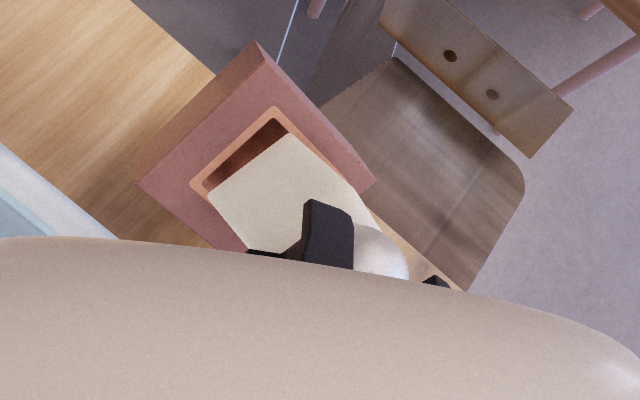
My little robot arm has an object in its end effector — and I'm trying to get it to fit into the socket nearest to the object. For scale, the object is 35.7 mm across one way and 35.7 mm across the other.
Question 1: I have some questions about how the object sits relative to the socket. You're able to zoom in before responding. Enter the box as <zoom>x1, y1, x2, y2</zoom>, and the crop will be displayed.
<zoom>130, 40, 370, 280</zoom>
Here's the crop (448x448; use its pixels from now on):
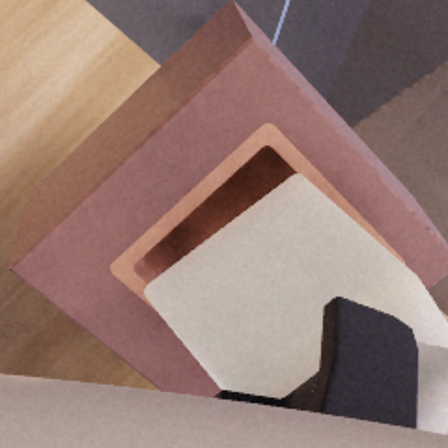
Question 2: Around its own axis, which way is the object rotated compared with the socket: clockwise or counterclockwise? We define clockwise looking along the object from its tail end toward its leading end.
clockwise
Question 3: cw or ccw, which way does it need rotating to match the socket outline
ccw
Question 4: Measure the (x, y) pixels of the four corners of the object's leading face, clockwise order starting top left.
(139,287), (295,169), (391,310), (250,422)
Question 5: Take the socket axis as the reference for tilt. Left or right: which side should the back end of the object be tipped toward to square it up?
Left
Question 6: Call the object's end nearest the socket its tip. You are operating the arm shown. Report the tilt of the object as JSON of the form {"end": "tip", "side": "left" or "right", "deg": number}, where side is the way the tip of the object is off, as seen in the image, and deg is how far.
{"end": "tip", "side": "left", "deg": 11}
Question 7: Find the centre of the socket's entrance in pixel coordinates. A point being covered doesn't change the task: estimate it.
(262,266)
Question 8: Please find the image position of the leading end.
(272,299)
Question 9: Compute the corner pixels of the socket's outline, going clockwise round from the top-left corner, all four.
(129,268), (267,141), (387,265), (258,379)
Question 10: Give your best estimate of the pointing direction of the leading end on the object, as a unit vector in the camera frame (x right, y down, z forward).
[-0.35, -0.28, 0.89]
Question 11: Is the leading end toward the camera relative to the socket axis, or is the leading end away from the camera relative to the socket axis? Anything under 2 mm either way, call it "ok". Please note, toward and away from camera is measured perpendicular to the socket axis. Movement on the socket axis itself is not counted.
ok
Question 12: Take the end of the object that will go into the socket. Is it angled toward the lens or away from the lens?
Away from the lens
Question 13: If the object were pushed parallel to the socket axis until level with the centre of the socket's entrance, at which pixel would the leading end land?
(263,267)
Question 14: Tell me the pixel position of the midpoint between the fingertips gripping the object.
(413,440)
